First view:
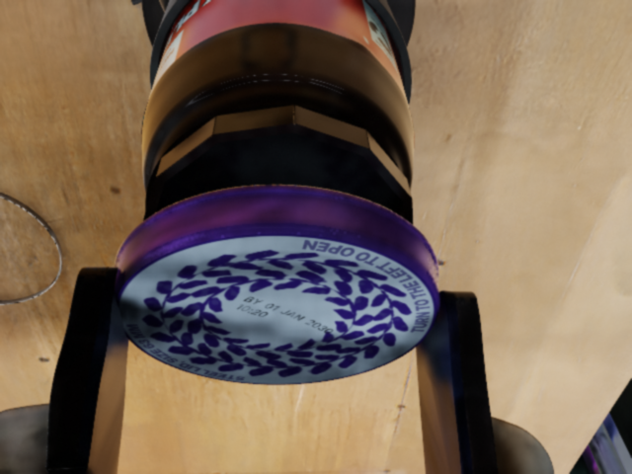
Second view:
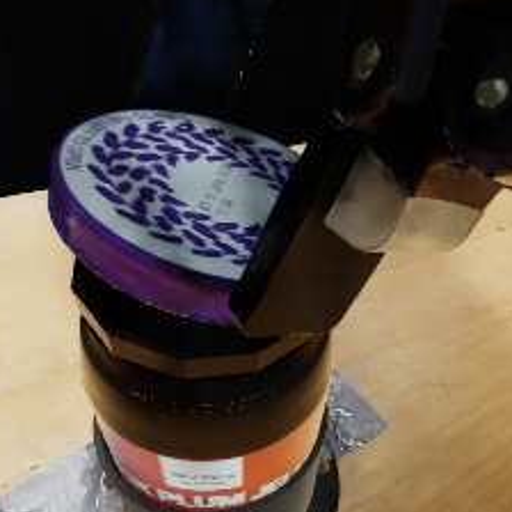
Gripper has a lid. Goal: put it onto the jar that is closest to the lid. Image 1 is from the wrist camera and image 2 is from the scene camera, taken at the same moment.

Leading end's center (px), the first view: (278, 285)
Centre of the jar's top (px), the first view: (280, 243)
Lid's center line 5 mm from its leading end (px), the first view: (278, 306)
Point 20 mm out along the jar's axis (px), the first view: (279, 311)
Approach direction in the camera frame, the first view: [-0.04, -0.65, 0.76]
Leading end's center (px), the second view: (219, 221)
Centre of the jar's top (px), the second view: (209, 258)
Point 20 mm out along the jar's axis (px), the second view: (204, 185)
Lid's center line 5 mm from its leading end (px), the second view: (223, 202)
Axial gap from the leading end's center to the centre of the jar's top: 10 mm
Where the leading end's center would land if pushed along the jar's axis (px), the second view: (220, 255)
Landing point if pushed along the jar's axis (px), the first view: (279, 253)
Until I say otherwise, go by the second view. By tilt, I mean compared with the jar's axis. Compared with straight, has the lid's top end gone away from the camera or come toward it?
Away
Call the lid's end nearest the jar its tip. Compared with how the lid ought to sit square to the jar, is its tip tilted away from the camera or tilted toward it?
Toward it
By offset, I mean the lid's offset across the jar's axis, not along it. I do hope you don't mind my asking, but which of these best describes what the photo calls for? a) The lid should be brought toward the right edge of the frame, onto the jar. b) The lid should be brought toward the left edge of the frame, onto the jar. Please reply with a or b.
b
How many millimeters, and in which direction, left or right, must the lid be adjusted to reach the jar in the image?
3 mm, left
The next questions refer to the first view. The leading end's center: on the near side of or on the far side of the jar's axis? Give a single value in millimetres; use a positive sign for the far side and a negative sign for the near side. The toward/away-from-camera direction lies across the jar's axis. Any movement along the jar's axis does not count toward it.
3
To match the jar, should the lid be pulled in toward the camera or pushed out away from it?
Pulled in
